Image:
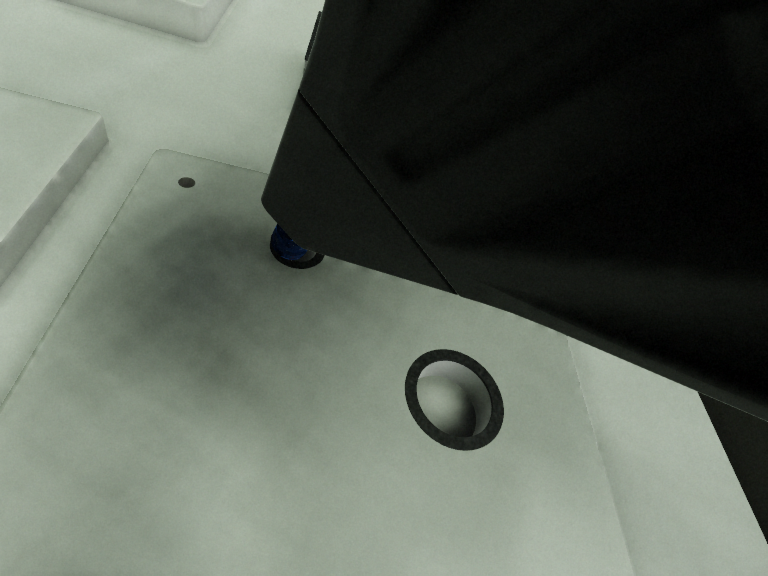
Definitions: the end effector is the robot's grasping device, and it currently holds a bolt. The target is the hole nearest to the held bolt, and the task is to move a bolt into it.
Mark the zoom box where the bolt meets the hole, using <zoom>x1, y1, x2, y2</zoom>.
<zoom>220, 230, 320, 330</zoom>
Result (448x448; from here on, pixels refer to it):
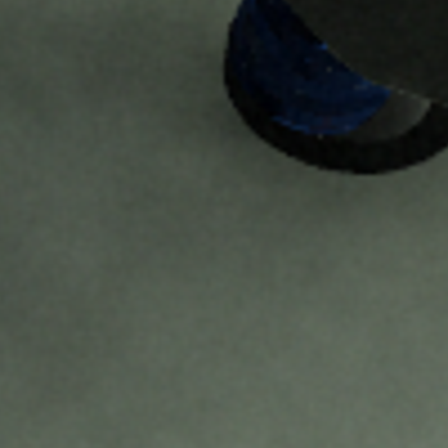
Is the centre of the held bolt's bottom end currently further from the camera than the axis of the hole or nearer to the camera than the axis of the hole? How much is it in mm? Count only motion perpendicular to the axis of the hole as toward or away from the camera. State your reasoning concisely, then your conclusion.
Bottom at (309,63), hole at (350,78)
Gap along the axis ≈ 6.1 mm
Pushed straight in, it lands at (294,143)
Its miss has a component of 75.1 px nearer to the camera
Scale that way ≈ 14.41 px/mm
Offset = 75.1 / 14.41 = 5.2 mm
Answer: nearer, 5.2 mm
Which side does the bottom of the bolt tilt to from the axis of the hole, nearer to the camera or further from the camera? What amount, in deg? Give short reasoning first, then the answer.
If it were straight, the bolt would be seen about 43° from end-on
It's seen about 33° from end-on
Its top leans 43 - 33 = 10° nearer to the camera, so its bottom points further from the camera
Answer: further, 10°
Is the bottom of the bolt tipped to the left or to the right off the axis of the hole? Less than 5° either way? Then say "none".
left
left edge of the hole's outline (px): (265,60)
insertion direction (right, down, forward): [-0.28, 0.59, 0.75]
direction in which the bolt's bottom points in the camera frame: [-0.45, 0.40, 0.80]
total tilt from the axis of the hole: 15°
